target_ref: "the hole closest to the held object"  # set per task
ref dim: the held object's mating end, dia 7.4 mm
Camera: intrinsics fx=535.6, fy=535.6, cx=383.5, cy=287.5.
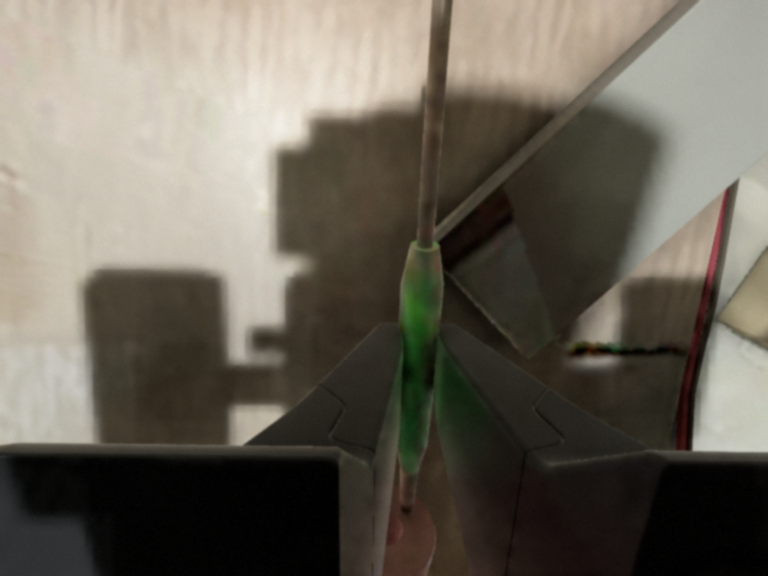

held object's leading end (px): (406, 510)
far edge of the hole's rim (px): (386, 508)

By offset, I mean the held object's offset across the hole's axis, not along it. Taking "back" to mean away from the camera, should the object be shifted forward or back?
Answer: forward
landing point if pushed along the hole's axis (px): (405, 513)
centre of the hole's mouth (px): (381, 526)
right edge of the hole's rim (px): (402, 532)
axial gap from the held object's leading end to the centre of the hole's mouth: 1.2 mm

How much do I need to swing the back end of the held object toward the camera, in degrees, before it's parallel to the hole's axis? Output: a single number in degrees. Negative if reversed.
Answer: -2

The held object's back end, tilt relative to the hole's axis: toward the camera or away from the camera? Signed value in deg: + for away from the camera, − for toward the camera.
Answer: -2
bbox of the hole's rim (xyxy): [360, 508, 402, 546]
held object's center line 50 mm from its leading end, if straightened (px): (448, 341)
